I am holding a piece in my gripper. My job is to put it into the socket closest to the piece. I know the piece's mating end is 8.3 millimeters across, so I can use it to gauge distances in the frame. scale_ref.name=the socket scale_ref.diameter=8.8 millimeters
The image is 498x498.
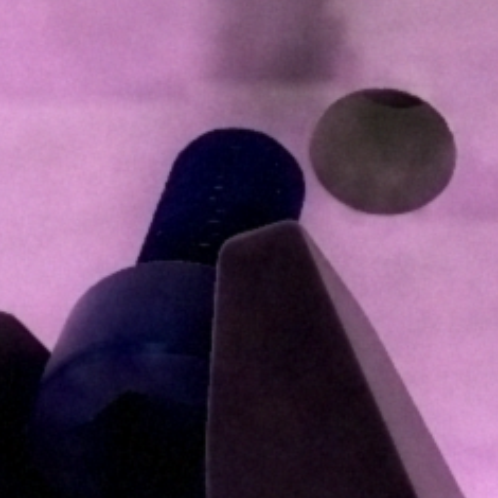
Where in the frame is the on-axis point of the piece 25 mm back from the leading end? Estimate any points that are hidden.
[161, 414]
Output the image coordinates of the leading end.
[238, 184]
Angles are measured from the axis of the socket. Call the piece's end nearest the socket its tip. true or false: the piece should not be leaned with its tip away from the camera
true
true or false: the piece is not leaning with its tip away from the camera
false
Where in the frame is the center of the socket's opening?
[382, 153]
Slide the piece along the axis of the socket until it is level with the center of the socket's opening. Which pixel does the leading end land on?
[251, 140]
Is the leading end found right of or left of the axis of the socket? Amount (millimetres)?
Left, 8.2 mm
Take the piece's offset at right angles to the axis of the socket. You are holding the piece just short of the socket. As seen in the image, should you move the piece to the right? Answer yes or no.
Yes
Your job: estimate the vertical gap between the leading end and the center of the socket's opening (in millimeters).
5.3 mm
